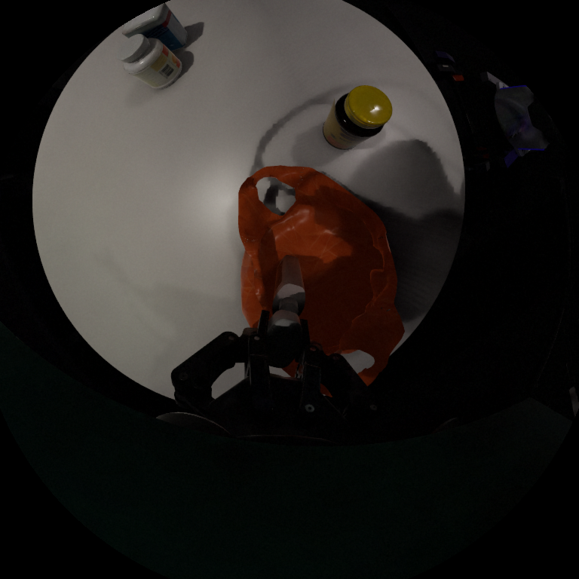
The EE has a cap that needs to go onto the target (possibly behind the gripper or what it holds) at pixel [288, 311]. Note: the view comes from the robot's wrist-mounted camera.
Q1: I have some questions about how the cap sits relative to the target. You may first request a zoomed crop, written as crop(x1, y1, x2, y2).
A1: crop(230, 280, 330, 380)
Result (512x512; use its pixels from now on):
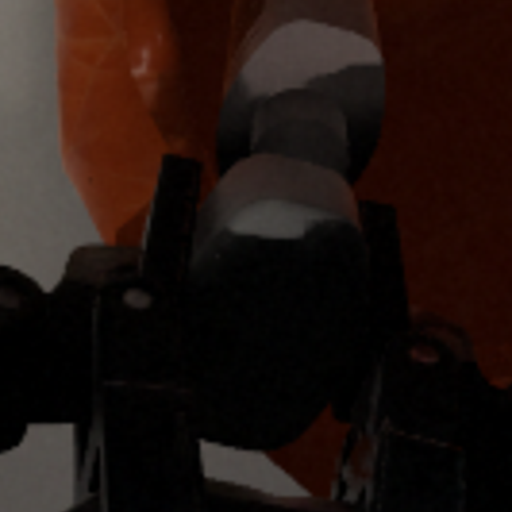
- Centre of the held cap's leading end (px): (263,277)
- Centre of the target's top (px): (300,161)
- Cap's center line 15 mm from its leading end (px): (266,318)
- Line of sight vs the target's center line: 32 degrees
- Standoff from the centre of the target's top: 21.0 mm
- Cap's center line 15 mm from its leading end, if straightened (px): (261,333)
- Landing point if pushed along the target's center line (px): (265,209)
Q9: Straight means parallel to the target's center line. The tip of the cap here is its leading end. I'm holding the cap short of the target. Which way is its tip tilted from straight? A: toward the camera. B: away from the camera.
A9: B
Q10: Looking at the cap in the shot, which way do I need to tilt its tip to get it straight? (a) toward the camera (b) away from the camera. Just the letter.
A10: a
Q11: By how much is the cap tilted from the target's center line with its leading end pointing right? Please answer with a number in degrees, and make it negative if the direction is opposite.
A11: -3
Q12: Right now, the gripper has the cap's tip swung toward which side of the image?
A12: Left
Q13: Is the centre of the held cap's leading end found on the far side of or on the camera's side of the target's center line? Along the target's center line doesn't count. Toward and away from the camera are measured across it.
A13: Far side
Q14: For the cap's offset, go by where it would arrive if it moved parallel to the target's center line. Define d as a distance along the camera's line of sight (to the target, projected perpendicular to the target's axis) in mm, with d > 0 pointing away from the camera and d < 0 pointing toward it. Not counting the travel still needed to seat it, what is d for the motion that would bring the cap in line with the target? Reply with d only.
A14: -10.8
